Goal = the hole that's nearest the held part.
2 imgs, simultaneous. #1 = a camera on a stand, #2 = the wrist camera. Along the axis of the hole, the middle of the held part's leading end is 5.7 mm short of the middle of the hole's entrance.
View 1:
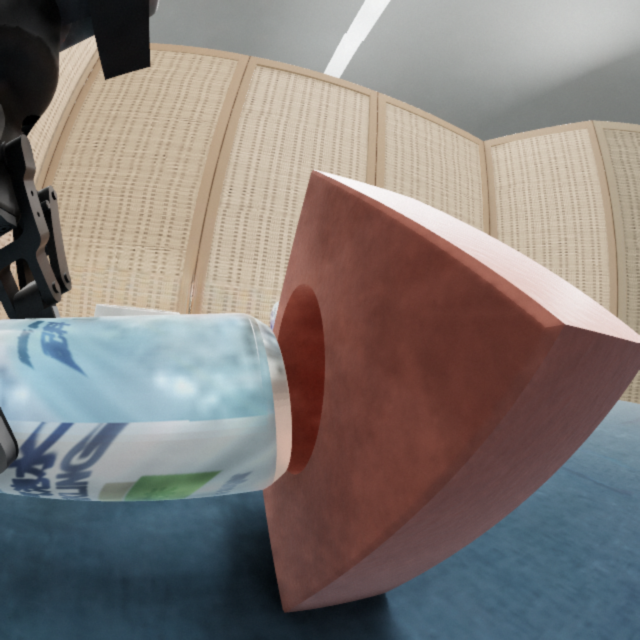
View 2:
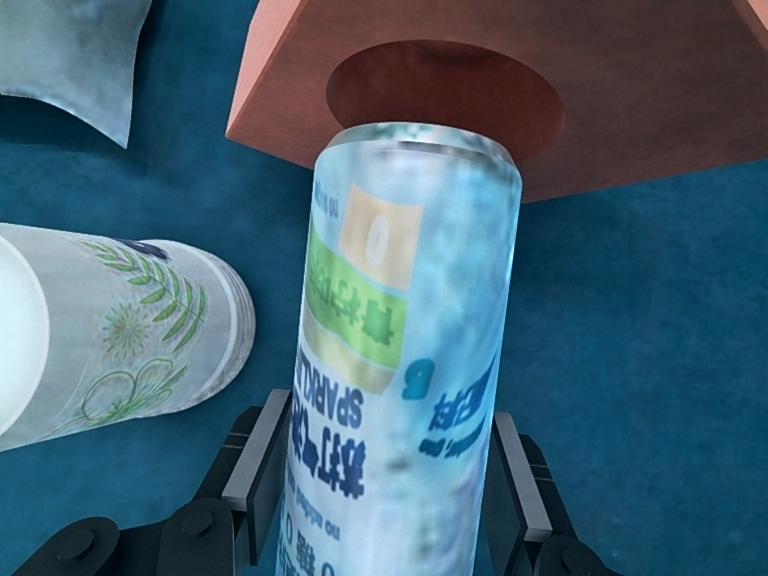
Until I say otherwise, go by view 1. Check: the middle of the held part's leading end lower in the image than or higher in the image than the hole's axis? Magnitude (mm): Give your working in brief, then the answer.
Leading end at (269, 399), hole at (291, 378)
Gap along the axis ≈ 5.7 mm
Pushed straight in, it lands at (286, 400)
Its miss has a component of 22.5 px down in the image
Scale that way ≈ 3.18 px/mm
Offset = 22.5 / 3.18 = 7.1 mm
Answer: 7.1 mm lower
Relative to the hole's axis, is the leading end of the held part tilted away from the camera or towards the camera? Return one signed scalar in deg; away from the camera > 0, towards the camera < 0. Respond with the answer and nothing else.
3
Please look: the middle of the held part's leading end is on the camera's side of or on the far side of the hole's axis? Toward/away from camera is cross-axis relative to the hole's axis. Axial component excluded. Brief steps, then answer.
View 1: leading end at (269, 399), hole at (291, 378)
View 2: leading end at (419, 154), hole at (439, 122)
Let g be the gap along the axis, d the offset away from view 1's camera, and s the offset downward in view 1
s ≈ 7.1 mm
In view 1 it looks 6.7 mm out along the axis: 0.97 g + 0.25 d - 0.01 s = 6.7
In view 2 it looks -3.8 mm across the axis (right is positive): -0.99 d + 0.17 s = -3.8
Solving: g = 5.7 mm, d = 5.1 mm
Answer: Far side
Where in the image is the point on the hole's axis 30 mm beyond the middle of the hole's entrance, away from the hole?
(192, 370)
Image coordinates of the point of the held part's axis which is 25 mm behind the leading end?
(189, 406)
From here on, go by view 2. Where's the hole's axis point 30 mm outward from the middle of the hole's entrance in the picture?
(418, 237)
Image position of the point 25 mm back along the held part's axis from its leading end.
(409, 246)
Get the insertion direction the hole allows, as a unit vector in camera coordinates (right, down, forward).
[0.18, -0.98, 0.07]
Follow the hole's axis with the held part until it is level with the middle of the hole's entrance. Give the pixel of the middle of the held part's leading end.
(423, 134)
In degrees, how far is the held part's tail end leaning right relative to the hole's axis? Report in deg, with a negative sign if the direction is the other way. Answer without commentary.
4
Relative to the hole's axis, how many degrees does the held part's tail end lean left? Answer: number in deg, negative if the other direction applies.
-4
